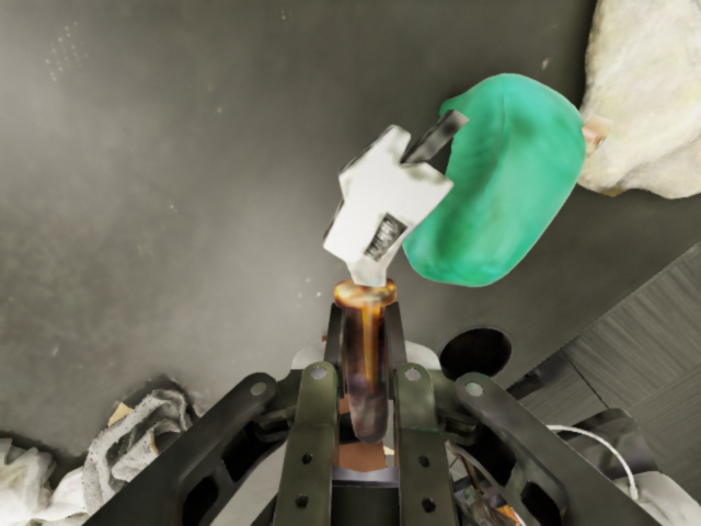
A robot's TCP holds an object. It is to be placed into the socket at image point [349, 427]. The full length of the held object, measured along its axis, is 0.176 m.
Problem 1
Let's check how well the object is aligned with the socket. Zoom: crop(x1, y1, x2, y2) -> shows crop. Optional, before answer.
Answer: crop(270, 300, 470, 500)
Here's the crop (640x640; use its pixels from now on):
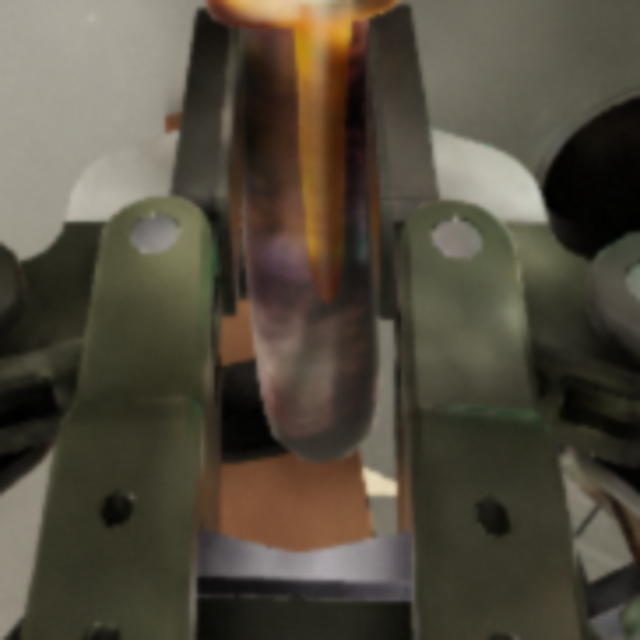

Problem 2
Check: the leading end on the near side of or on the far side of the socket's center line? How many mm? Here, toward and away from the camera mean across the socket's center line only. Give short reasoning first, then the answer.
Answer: Leading end at [323, 442], socket at [254, 407]
Gap along the axis ≈ 2.3 mm
Pushed straight in, it lands at [325, 450]
Its miss has a component of 60.4 px to the near side
Scale that way ≈ 4.84 px/mm
Offset = 60.4 / 4.84 = 12.5 mm
So: Near side, 12.5 mm

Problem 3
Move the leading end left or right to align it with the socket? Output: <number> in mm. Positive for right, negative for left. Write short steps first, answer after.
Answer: Leading end at [323, 442], socket at [254, 407]
Gap along the axis ≈ 2.3 mm
Pushed straight in, it lands at [325, 450]
Its miss has a component of 59.5 px right
Scale that way ≈ 5.16 px/mm
Offset = 59.5 / 5.16 = 11.5 mm
So: -11.5

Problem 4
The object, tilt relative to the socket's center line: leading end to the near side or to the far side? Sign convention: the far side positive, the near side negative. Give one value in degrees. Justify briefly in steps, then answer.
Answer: If it were straight, the object would be seen about 34° from end-on
It's seen about 32° from end-on
Its rear end leans 34 - 32 = 2° to the near side, so its leading end points to the far side
So: 2

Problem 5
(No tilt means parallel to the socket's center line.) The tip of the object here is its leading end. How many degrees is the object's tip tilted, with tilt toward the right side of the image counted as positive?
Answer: -6°

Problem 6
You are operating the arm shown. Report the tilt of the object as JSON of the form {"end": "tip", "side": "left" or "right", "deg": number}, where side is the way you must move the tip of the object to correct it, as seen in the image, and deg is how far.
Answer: {"end": "tip", "side": "right", "deg": 6}

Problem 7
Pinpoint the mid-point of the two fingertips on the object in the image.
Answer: [304, 60]

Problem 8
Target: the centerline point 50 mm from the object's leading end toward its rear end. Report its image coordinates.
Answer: [319, 254]

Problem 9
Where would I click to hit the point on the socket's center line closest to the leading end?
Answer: [252, 399]
